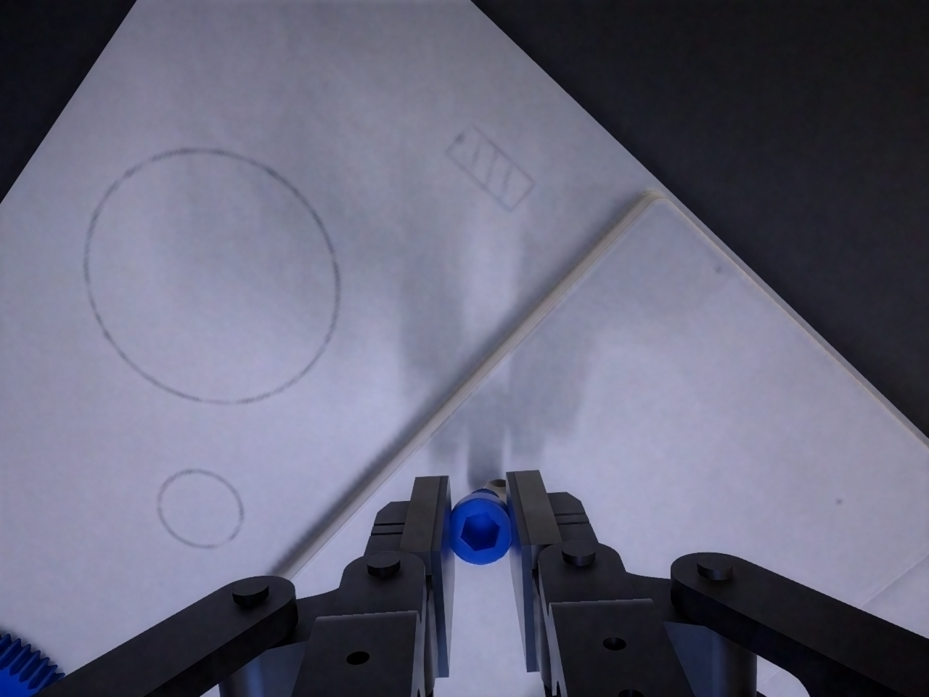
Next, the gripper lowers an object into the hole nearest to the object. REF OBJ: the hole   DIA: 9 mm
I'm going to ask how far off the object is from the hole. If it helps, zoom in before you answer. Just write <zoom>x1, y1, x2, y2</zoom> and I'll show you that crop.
<zoom>380, 420, 600, 640</zoom>
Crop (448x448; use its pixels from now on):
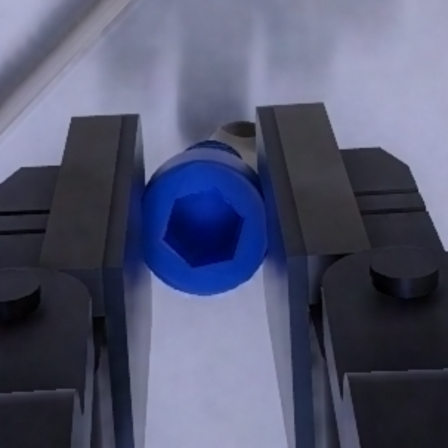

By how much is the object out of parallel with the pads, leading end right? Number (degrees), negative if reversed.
+3

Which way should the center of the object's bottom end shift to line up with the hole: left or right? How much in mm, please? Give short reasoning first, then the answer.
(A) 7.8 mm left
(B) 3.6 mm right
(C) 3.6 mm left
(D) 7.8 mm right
Leading end at x=210, y=176, hole at x=243, y=157
Gap along the axis ≈ 5.6 mm
Pushed straight in, it lands at x=212, y=153
Its miss has a component of 31.2 px left
Scale that way ≈ 8.6 px/mm
Offset = 31.2 / 8.6 = 3.6 mm
Answer: B

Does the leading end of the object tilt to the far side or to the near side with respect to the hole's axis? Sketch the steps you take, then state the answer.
If it were straight, the object would be seen about 28° from end-on
It's seen about 10° from end-on
Its rear end leans 28 - 10 = 18° to the near side, so its leading end points to the far side
Answer: Far side

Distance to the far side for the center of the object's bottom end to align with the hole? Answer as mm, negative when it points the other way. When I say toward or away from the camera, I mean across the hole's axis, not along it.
+0.3

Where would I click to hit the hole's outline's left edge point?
x=204, y=155

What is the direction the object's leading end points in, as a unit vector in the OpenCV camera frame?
[0.05, 0.03, 1.00]

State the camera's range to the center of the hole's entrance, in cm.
18.5 cm

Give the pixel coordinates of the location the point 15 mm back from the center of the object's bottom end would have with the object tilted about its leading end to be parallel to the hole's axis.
x=204, y=246
